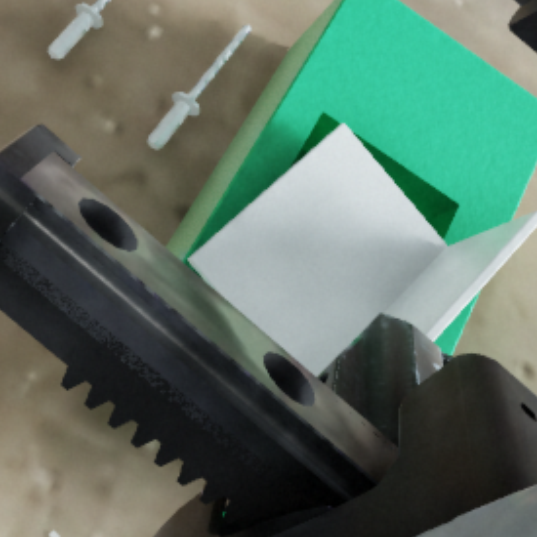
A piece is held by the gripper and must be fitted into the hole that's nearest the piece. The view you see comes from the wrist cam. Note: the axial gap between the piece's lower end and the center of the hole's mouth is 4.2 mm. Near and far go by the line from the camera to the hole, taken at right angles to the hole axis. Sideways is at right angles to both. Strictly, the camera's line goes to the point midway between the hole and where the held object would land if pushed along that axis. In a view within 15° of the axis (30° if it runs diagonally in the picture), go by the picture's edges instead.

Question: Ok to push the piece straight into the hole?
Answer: No. Turn the piece 17° counterclockwise, as seen from its tail end. Move the piece 7 mm away from the camera. Then slide it straight in.

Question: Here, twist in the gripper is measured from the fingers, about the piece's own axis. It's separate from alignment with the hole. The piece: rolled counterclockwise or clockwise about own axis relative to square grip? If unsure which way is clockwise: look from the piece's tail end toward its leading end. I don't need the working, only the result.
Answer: Clockwise
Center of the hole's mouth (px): (346, 244)
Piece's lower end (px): (325, 257)
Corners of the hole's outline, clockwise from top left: (322, 111), (460, 204), (372, 388), (218, 289)
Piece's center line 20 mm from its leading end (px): (369, 235)
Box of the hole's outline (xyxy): [218, 111, 460, 388]
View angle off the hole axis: 25°
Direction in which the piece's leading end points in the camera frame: [-0.40, 0.32, 0.86]
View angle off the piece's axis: 25°
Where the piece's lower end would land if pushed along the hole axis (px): (317, 261)
